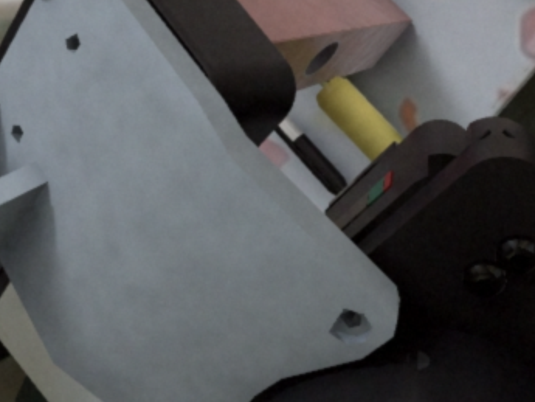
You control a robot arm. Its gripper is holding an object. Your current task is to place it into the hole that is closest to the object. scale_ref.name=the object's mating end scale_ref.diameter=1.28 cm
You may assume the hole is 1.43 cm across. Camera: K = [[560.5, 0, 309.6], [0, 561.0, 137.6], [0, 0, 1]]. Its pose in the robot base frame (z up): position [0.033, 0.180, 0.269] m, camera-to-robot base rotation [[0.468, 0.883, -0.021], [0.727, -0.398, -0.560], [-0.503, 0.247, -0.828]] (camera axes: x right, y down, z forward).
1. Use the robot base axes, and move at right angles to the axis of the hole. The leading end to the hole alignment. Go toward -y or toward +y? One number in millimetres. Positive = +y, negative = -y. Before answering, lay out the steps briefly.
Move to the right ≈ 5.2 mm, along [-0.27, 0.85, -0.45]
Move further from the camera ≈ -6.1 mm, along [0.14, -0.43, -0.89]
y: 5.2 × 0.85 + -6.1 × -0.43 = 7.0 mm
So: 7.0
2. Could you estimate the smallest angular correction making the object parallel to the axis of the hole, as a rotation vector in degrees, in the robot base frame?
[1, -4, 2]
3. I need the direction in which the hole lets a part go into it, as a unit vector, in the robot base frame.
[-0.95, -0.30, 0.00]
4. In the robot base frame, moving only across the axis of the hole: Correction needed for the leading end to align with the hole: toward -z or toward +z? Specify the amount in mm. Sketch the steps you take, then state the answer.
Move to the right ≈ 5.2 mm, along [-0.27, 0.85, -0.45]
Move further from the camera ≈ -6.1 mm, along [0.14, -0.43, -0.89]
z: 5.2 × -0.45 + -6.1 × -0.89 = 3.1 mm
So: +z, 3.1 mm
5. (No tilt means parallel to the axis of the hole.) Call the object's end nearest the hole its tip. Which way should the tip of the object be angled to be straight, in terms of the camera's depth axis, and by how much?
Away from the camera, 5°
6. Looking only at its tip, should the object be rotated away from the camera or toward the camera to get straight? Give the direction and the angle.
Away from the camera, 5°
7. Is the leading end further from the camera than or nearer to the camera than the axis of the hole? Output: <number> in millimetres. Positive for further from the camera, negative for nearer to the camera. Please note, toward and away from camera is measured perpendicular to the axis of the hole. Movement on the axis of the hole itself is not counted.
6.1
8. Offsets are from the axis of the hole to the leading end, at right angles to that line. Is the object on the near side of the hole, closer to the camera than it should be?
No
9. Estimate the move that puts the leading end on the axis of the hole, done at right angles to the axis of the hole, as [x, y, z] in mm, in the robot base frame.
[-2.2, 7.0, 3.1]
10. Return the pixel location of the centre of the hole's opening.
[321, 58]
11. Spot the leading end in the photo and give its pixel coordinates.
[326, 87]
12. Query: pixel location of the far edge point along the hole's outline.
[325, 63]
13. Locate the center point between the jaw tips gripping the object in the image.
[418, 172]
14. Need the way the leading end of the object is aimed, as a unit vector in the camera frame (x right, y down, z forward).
[-0.68, -0.72, 0.11]
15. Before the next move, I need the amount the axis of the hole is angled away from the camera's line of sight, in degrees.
74°
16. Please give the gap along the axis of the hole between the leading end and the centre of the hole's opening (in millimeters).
6.2 mm
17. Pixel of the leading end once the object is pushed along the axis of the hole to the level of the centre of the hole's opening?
[314, 73]
